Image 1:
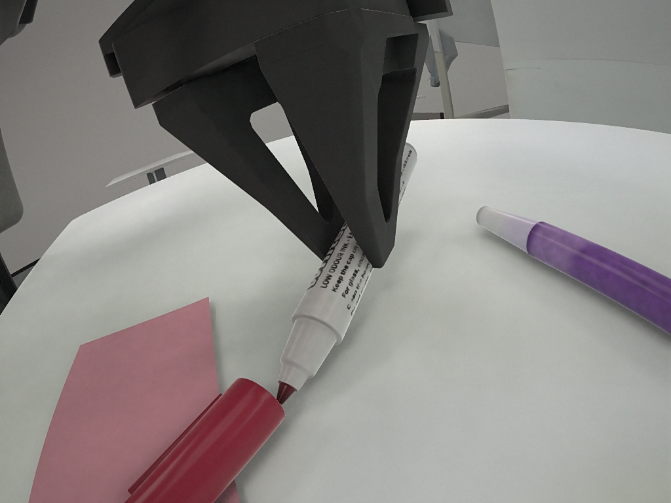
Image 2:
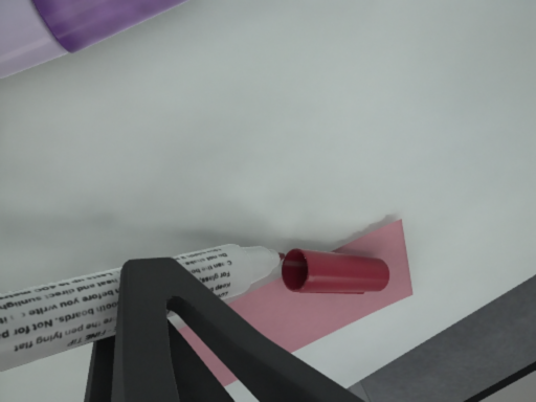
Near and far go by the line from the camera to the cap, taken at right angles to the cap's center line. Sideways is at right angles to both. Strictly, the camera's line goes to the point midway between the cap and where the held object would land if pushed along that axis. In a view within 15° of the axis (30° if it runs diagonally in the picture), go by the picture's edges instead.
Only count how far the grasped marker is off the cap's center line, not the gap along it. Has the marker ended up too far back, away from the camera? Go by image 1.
Yes
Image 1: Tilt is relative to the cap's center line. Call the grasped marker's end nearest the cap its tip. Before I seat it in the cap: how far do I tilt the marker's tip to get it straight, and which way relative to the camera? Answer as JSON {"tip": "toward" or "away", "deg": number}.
{"tip": "toward", "deg": 13}
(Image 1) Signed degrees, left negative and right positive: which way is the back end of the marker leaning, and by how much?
-11°
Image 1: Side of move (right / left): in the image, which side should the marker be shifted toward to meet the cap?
Left
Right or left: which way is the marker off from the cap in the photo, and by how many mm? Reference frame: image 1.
Right, 5 mm
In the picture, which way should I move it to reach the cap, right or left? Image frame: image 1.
left
